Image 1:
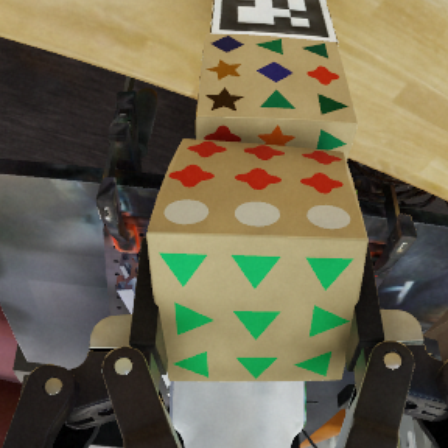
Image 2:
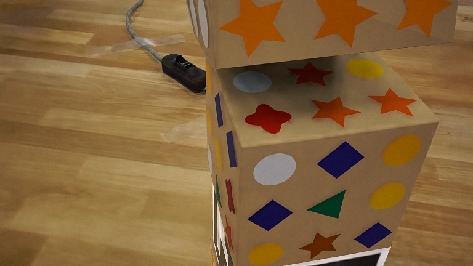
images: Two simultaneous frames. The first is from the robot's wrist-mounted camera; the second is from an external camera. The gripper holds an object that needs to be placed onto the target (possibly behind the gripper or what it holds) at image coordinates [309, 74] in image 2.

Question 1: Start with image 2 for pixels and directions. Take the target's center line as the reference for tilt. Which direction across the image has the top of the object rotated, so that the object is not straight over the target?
Left
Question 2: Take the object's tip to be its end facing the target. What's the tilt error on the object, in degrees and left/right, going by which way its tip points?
9° right
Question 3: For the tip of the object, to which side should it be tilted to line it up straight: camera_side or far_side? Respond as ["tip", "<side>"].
["tip", "far_side"]
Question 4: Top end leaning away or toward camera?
away
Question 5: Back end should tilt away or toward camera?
toward
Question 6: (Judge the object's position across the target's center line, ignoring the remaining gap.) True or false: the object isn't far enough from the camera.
True
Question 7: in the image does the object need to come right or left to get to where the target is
right
